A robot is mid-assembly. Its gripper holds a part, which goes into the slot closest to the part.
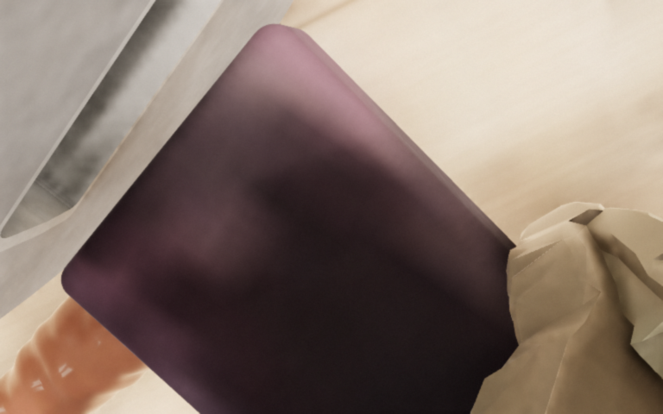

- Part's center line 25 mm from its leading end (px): [273, 249]
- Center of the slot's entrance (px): [130, 90]
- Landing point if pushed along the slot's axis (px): [120, 111]
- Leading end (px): [172, 153]
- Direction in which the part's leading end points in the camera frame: [-0.71, -0.70, -0.08]
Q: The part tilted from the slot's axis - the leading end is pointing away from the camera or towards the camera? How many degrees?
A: Away, 1 degree
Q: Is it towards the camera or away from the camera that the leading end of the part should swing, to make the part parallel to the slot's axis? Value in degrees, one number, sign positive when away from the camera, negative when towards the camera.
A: -1
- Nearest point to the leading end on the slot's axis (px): [183, 133]
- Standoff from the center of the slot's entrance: 11.5 mm
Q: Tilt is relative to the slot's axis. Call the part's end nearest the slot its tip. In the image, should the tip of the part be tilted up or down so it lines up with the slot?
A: down
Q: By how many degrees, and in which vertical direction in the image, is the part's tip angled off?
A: 5° up
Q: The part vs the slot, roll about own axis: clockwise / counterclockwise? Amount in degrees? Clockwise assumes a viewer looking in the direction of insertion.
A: Counterclockwise, 7 degrees
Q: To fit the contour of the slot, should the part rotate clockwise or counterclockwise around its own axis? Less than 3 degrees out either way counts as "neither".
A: Clockwise
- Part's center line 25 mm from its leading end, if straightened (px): [281, 240]
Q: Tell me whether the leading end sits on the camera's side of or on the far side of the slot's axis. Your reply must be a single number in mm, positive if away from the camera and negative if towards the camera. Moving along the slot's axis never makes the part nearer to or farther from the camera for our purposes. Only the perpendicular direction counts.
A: 3.1
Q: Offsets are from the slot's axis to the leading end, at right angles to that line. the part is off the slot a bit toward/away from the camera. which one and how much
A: away, 3.1 mm
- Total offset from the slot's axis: 5.0 mm
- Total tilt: 5 degrees
